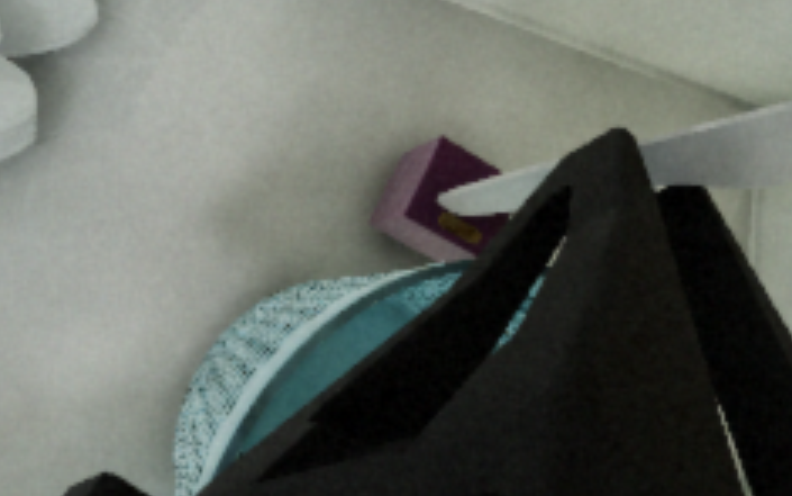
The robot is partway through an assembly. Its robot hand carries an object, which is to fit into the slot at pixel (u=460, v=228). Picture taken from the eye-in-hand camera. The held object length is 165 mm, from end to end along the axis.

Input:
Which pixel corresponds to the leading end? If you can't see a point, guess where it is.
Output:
(448, 206)
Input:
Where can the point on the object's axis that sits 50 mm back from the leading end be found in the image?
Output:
(536, 189)
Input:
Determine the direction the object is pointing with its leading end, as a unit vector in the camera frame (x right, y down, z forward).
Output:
[-0.40, 0.20, 0.89]
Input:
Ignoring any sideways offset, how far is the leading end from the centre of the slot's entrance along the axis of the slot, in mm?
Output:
0.6 mm
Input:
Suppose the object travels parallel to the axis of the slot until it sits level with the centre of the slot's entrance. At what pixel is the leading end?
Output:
(447, 206)
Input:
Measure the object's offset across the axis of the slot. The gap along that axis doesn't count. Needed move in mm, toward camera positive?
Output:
-2.7 mm
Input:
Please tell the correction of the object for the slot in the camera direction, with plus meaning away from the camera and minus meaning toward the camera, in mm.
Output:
+2.7 mm
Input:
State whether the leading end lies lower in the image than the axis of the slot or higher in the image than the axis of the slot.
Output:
higher
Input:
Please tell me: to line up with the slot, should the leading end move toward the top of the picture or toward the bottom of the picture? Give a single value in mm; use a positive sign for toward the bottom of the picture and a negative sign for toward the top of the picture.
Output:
6.7
